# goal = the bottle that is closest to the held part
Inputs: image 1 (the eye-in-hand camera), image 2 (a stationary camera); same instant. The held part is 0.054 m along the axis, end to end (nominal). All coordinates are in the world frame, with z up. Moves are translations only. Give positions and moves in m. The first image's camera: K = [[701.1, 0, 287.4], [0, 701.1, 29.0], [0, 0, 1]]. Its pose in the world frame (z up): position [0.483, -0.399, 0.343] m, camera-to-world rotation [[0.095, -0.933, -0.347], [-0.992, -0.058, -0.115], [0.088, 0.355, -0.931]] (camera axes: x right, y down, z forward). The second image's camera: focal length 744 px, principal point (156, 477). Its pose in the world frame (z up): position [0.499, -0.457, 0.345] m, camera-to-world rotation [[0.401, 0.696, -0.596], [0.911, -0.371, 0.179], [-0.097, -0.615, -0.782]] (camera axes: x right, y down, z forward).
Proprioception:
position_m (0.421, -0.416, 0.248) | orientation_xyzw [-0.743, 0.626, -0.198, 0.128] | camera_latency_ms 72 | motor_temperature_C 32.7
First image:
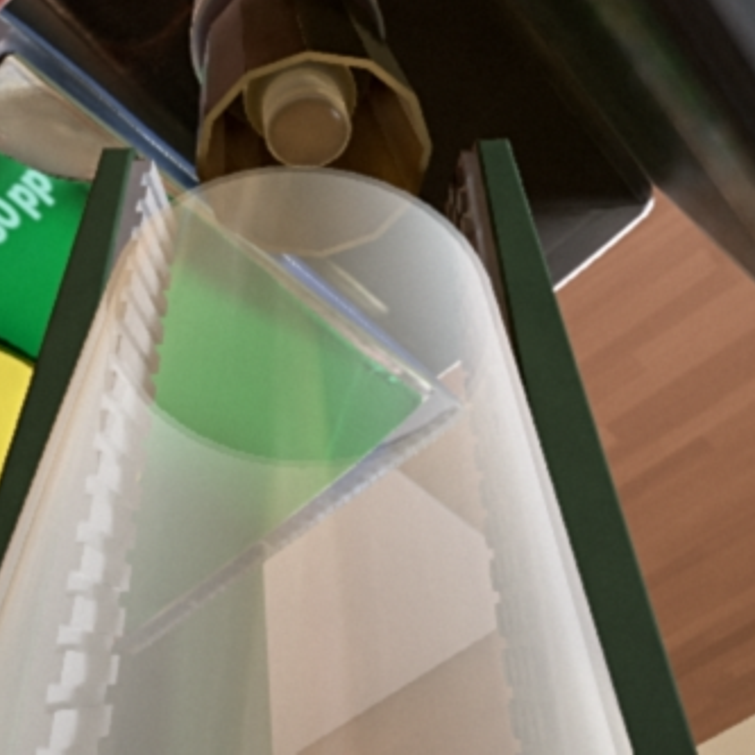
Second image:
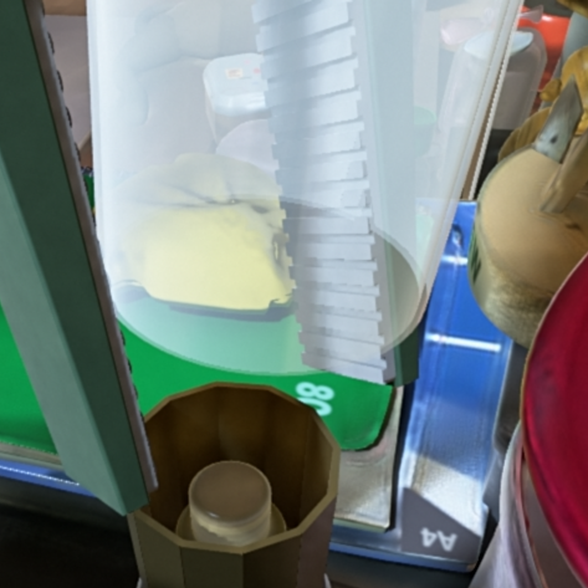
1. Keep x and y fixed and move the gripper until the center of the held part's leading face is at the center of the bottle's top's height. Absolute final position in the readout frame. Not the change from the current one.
(0.421, -0.416, 0.210)
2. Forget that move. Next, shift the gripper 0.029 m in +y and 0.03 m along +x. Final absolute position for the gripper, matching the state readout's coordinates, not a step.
(0.451, -0.387, 0.248)
